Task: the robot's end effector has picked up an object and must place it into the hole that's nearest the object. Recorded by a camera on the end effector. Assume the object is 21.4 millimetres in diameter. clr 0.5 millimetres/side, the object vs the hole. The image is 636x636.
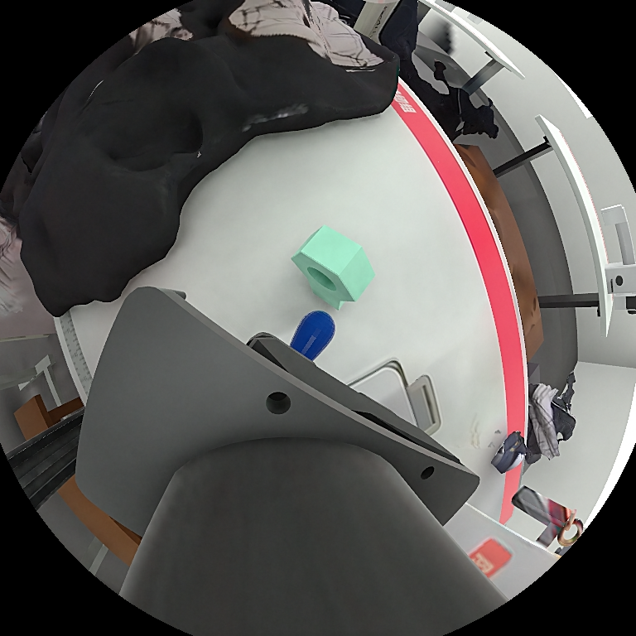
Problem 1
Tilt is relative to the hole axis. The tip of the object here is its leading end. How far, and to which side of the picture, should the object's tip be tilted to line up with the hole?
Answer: 5° to the right
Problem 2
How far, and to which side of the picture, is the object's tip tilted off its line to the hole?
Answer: 5° to the left
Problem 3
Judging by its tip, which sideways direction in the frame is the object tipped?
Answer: Left
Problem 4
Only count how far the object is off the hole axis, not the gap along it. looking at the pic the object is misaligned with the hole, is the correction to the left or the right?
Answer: to the left
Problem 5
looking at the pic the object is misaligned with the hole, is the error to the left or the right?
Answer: to the right
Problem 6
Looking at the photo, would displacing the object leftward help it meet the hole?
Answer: Yes
